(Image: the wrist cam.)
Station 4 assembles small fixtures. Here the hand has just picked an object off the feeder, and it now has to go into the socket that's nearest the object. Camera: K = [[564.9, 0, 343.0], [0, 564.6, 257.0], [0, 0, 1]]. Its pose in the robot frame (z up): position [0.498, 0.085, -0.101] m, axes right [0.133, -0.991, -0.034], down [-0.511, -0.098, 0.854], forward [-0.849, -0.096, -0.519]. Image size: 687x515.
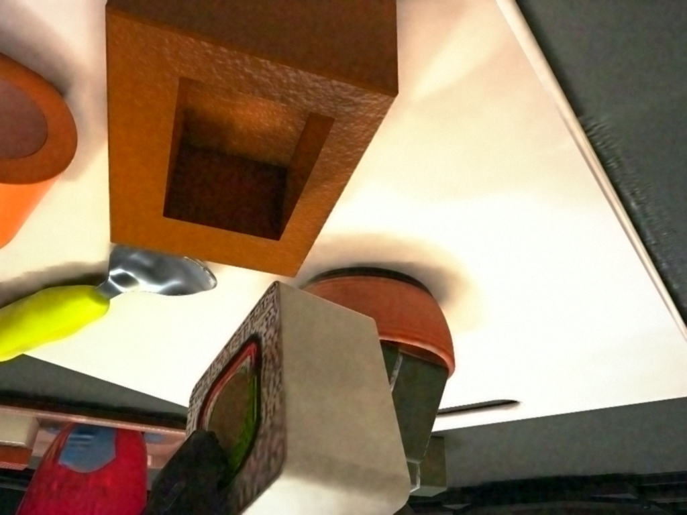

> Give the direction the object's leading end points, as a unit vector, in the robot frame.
[-0.33, 0.11, -0.94]

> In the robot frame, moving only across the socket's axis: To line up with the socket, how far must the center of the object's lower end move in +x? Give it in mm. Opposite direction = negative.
17.3

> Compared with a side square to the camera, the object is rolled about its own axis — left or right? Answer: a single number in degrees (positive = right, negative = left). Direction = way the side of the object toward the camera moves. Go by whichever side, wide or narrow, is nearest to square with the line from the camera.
31

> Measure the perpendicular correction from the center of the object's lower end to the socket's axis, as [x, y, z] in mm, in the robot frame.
[17.3, 11.4, 0.0]

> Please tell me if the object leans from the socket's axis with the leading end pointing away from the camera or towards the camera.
Away

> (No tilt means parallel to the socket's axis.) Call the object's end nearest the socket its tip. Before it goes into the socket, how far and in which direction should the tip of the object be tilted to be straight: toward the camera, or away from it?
20° toward the camera

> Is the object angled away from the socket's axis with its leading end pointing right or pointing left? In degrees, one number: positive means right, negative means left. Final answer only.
-5

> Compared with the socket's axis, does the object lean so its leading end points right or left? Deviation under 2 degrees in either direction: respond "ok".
Left

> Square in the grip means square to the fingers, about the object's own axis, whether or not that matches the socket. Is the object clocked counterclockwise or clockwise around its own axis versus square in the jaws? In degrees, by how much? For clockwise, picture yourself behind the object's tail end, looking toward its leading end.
Clockwise, 1 degree

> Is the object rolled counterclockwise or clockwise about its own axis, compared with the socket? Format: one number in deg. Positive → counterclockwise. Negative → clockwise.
-16

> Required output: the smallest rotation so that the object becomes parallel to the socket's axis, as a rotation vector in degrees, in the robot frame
[-6, -20, 0]

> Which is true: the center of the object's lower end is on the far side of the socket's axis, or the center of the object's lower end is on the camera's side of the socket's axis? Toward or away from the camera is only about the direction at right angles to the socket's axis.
Far side
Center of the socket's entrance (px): (238, 173)
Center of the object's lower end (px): (278, 352)
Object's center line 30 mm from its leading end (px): (284, 496)
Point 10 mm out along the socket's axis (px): (231, 214)
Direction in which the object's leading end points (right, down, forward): [-0.12, -0.64, 0.76]

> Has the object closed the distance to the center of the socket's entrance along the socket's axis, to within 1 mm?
No
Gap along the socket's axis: 30.4 mm
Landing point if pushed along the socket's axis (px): (290, 227)
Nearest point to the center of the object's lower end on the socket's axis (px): (215, 310)
